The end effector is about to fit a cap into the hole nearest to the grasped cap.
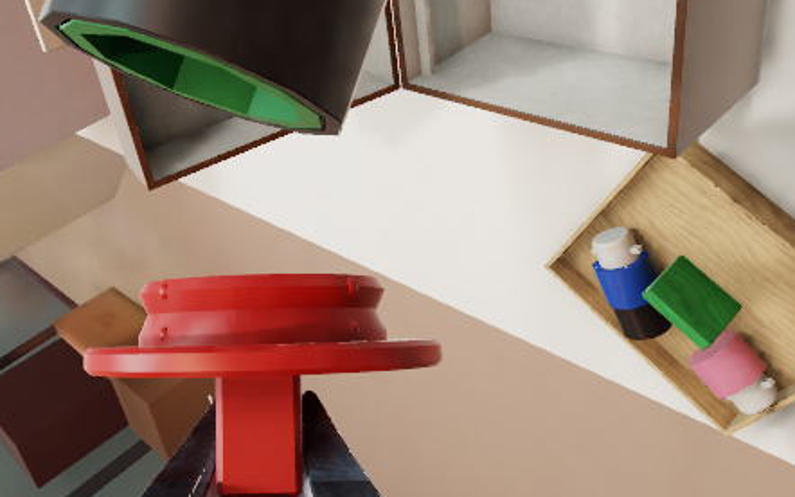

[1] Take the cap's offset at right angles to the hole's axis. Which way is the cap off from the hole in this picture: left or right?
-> right
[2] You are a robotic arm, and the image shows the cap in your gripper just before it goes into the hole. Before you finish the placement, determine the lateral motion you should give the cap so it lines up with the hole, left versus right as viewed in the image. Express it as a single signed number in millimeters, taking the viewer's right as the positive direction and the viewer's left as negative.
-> -23.9 mm
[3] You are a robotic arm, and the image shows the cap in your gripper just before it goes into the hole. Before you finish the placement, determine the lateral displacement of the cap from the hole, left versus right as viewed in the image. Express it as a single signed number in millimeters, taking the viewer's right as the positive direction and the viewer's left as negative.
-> +23.9 mm
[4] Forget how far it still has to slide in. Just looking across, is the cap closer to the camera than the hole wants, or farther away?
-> closer
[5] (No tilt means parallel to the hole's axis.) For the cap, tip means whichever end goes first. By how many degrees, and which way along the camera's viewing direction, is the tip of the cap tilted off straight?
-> 9° away from the camera
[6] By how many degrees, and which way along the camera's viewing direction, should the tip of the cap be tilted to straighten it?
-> 9° toward the camera
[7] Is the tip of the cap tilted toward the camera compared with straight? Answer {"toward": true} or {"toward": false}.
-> {"toward": false}
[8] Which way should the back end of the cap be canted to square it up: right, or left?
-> It should be canted left.
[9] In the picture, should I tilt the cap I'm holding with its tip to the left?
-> No
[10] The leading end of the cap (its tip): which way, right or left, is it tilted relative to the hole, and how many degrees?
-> Left, 20°
